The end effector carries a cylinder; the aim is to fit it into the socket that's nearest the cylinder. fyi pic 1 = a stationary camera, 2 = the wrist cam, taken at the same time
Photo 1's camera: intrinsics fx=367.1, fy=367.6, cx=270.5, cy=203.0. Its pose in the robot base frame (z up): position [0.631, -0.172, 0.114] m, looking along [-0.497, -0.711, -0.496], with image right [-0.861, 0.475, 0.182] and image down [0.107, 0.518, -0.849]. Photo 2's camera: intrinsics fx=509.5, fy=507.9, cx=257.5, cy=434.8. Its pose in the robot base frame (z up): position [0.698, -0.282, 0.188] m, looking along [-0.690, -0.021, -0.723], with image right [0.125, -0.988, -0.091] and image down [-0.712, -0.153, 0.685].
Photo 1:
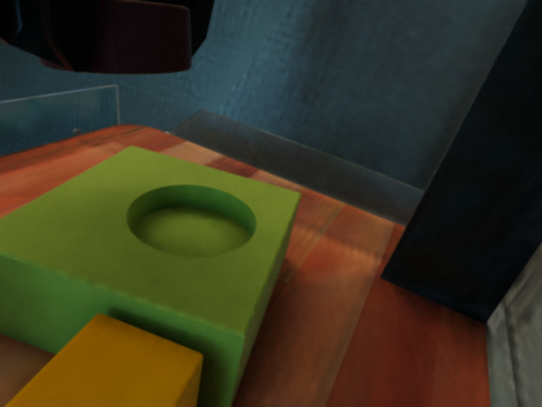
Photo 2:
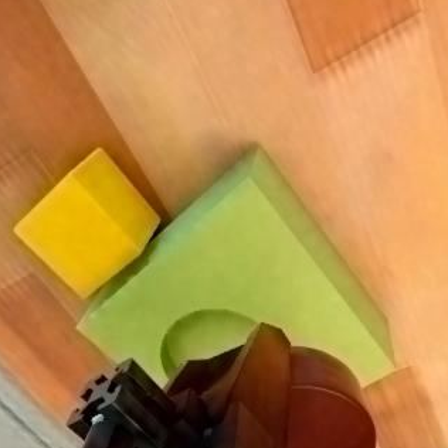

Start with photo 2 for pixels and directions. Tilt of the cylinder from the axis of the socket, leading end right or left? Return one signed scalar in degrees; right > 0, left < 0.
-7
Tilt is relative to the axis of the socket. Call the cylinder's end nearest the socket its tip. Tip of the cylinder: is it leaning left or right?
Left.
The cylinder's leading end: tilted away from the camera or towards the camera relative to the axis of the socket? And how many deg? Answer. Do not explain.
away, 4°
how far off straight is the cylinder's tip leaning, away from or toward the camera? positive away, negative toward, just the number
+4°
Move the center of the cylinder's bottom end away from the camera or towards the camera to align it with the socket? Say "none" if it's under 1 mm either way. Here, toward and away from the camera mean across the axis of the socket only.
away
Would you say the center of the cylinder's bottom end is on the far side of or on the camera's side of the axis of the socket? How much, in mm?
camera's side, 18.6 mm
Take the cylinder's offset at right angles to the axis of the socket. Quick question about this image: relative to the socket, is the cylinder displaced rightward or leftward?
It's displaced rightward.
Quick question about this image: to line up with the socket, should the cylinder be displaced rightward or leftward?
It should be displaced leftward.
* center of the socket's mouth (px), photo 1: (194, 215)
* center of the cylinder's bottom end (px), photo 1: (120, 66)
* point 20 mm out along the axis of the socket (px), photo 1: (199, 161)
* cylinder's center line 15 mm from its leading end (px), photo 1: (114, 8)
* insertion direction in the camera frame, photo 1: [-0.18, 0.85, 0.50]
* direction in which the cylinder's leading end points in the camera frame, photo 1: [-0.06, 0.90, 0.43]
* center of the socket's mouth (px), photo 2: (220, 363)
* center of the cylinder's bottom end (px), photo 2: (285, 411)
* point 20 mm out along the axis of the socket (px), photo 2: (211, 400)
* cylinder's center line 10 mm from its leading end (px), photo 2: (289, 436)
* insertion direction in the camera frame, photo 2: [0.09, -0.68, 0.72]
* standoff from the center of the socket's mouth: 41.3 mm
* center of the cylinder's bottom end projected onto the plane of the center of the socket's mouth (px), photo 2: (292, 328)
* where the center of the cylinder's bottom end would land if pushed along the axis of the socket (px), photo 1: (123, 188)
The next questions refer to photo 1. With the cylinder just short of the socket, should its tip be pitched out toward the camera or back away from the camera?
Back away from the camera
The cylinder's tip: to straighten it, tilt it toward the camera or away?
Away, by 6°.
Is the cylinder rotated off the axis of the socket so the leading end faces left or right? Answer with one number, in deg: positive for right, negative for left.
6
